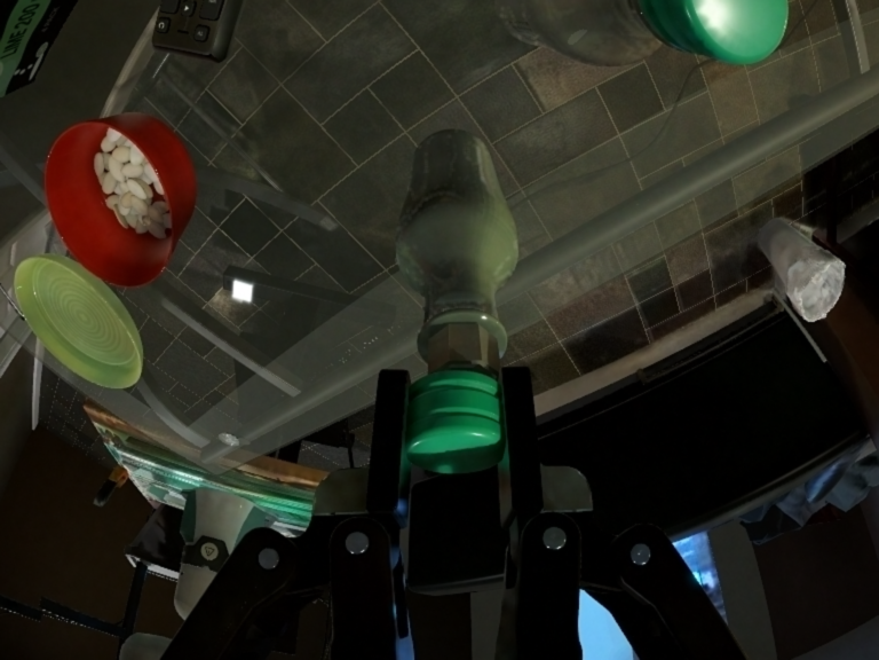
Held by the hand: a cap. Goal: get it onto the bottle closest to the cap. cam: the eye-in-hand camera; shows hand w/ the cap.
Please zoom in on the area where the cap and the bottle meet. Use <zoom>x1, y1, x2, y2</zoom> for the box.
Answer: <zoom>380, 330, 530, 480</zoom>
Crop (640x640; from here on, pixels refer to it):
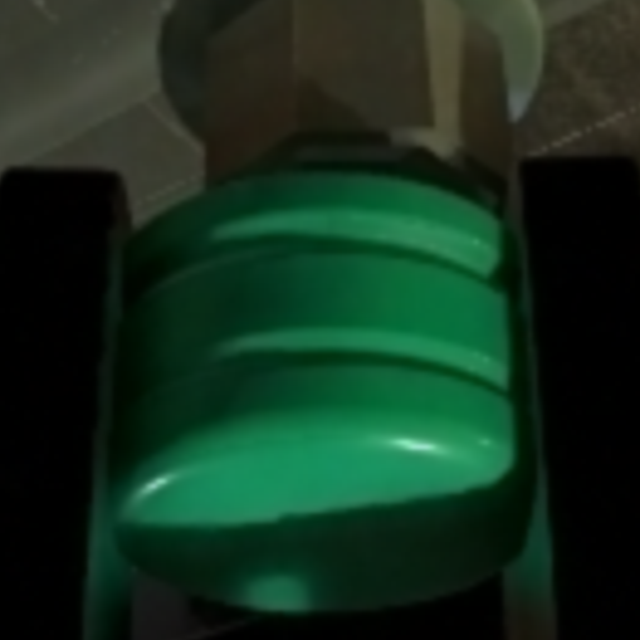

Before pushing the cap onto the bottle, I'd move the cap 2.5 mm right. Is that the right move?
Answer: Not yet. Tilt the cap's tail end 4.9° toward the camera, pivoting on its leading end. Then make that move, and slide it straight on.

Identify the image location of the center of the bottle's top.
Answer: [359, 233]

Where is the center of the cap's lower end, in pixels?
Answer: [321, 289]

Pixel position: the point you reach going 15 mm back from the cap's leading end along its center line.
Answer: [325, 513]

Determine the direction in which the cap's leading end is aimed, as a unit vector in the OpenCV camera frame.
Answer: [0.01, -0.75, 0.66]

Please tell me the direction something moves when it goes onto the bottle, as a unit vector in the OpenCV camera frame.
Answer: [0.00, -0.69, 0.72]

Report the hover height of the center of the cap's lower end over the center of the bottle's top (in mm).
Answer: 4.1 mm

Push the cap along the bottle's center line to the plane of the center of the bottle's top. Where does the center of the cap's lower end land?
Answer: [320, 237]

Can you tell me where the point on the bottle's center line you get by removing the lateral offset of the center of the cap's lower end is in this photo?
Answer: [362, 285]
